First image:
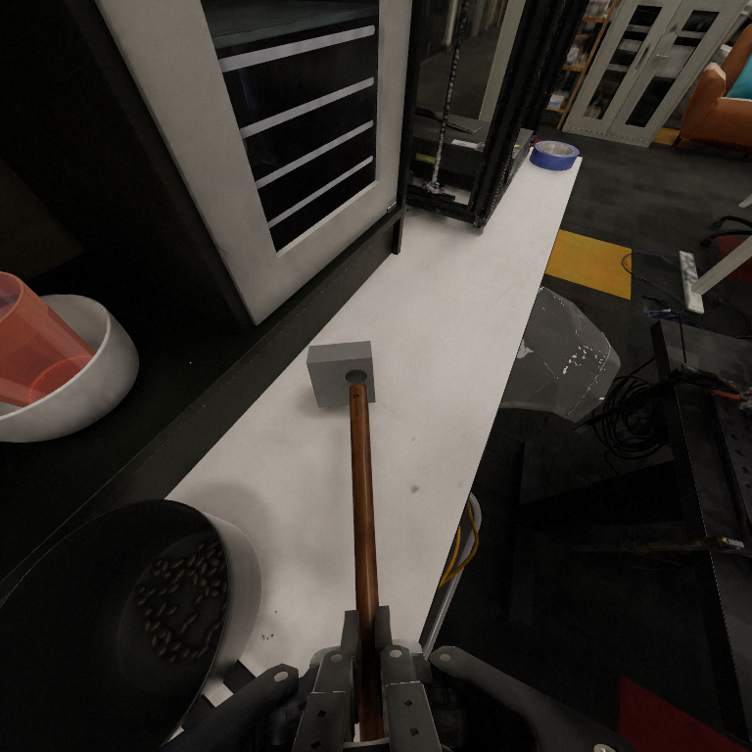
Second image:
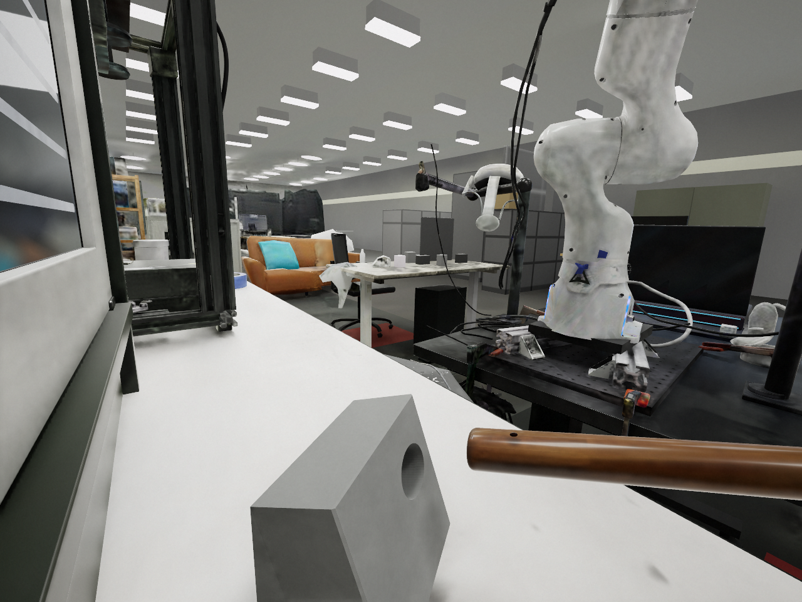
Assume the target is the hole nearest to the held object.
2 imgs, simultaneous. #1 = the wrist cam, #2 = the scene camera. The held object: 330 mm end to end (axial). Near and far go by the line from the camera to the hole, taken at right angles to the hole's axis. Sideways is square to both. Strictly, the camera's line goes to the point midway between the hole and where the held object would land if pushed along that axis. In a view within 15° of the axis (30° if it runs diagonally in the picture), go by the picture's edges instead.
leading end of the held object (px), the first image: (358, 386)
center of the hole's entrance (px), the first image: (356, 376)
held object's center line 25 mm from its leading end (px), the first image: (359, 409)
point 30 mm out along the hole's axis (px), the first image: (356, 398)
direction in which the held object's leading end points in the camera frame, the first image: [-0.07, -0.73, 0.68]
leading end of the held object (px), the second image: (469, 447)
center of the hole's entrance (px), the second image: (413, 470)
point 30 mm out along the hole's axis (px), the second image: (494, 468)
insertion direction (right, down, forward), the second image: [-0.90, 0.20, 0.40]
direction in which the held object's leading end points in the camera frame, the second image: [-0.92, 0.08, 0.38]
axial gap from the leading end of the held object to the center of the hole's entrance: 22 mm
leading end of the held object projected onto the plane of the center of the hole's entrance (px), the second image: (410, 450)
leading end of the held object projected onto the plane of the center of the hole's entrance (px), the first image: (357, 371)
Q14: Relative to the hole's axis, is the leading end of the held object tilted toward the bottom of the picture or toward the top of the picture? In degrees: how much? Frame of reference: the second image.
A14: up, 6°
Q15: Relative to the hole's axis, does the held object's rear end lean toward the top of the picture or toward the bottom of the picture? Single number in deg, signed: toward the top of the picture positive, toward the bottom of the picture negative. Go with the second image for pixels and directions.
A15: -6
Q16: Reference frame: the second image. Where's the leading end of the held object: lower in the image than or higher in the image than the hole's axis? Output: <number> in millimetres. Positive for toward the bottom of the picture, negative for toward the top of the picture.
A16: -7
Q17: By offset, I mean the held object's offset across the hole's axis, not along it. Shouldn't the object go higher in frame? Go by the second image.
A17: No
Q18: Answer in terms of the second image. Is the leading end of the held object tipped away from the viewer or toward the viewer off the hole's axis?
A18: toward
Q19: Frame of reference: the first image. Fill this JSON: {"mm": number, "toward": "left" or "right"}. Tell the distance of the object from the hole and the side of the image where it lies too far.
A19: {"mm": 2, "toward": "right"}
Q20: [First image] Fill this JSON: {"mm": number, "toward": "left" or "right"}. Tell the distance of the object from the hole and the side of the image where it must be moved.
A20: {"mm": 2, "toward": "left"}
